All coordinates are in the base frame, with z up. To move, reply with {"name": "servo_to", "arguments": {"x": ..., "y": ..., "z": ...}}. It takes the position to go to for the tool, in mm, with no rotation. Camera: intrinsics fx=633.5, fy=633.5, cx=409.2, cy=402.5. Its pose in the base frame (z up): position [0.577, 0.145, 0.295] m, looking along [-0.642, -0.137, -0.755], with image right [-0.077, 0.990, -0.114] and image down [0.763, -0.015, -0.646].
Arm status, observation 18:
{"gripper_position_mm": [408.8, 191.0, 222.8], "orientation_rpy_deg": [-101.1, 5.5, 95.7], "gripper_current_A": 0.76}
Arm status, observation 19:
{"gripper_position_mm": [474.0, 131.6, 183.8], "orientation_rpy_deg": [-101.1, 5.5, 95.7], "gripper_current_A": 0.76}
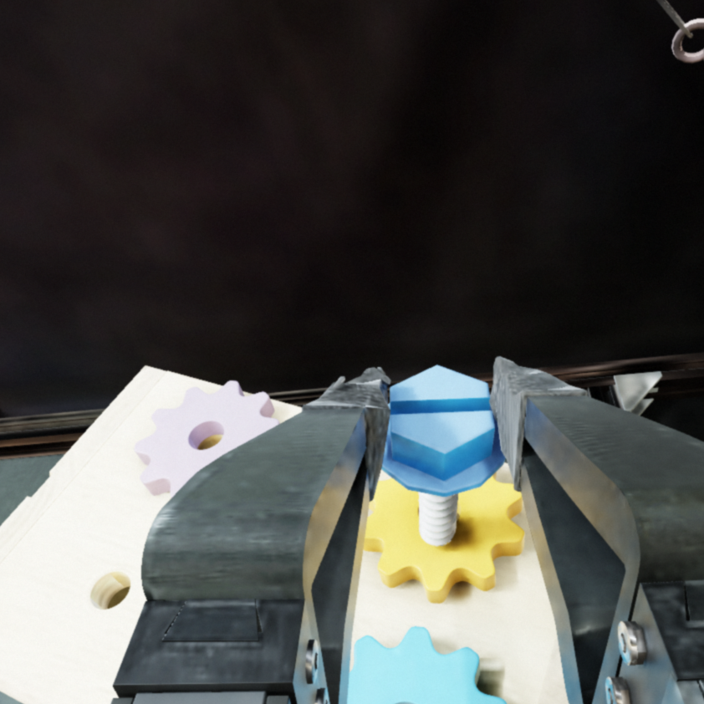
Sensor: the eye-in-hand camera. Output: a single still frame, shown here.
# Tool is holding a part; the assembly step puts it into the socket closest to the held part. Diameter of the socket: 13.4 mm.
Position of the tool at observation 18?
[408.8, 191.0, 222.8]

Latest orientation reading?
[-101.1, 5.5, 95.7]

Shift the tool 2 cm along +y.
{"name": "servo_to", "arguments": {"x": 474.0, "y": 151.6, "z": 183.8}}
